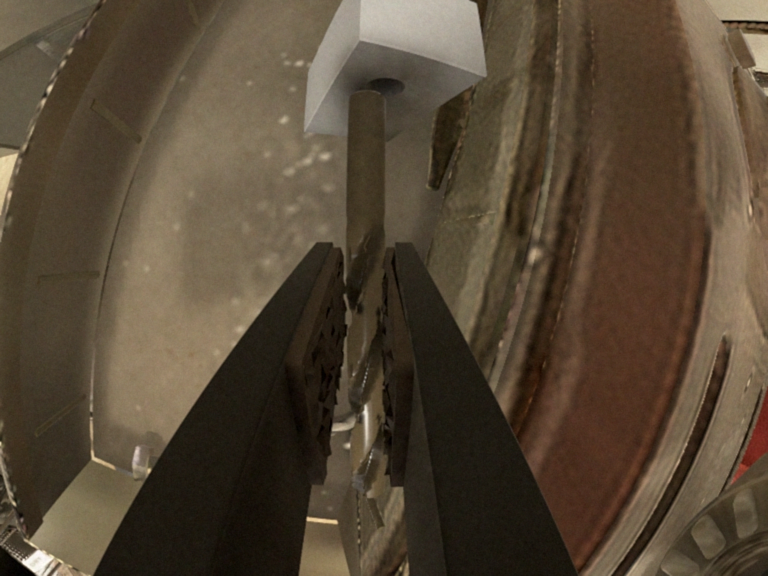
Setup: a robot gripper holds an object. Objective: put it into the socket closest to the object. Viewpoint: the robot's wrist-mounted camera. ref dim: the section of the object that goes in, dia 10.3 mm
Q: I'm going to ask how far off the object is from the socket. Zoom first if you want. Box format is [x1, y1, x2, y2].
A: [260, 50, 430, 220]
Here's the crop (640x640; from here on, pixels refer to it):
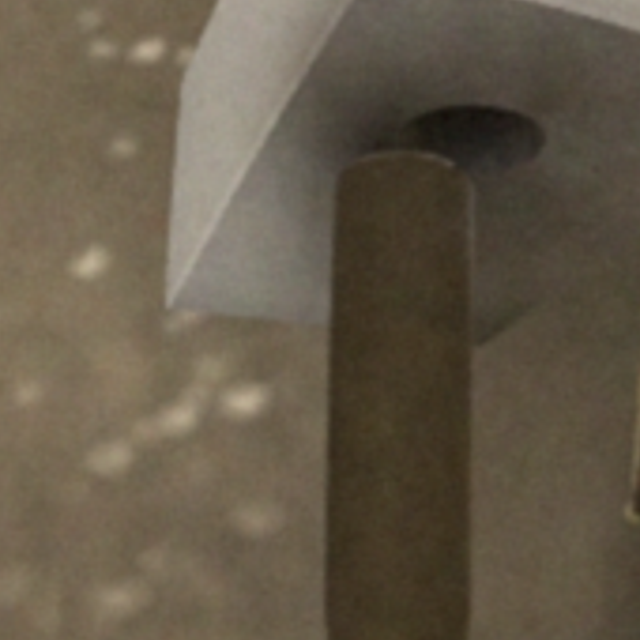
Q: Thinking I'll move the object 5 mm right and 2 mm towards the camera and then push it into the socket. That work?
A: Yes. It's already straight, so go ahead.
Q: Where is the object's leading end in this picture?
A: [402, 178]
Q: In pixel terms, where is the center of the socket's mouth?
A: [471, 140]
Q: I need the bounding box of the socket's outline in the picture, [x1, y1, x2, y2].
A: [396, 104, 545, 173]
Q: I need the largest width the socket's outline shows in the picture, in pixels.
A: 149 px
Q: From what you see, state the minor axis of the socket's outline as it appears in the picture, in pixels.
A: 69 px
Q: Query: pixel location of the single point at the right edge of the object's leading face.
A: [472, 179]
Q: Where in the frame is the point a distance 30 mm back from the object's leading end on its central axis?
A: [397, 558]
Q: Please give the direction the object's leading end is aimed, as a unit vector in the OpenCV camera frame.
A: [0.00, -1.00, -0.07]
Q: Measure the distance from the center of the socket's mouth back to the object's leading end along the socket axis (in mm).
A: 2 mm
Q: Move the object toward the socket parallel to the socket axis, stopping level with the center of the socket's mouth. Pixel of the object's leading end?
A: [403, 151]
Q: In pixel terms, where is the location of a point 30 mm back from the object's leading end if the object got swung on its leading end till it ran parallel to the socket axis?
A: [397, 559]
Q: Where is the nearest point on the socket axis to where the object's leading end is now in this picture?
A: [471, 168]
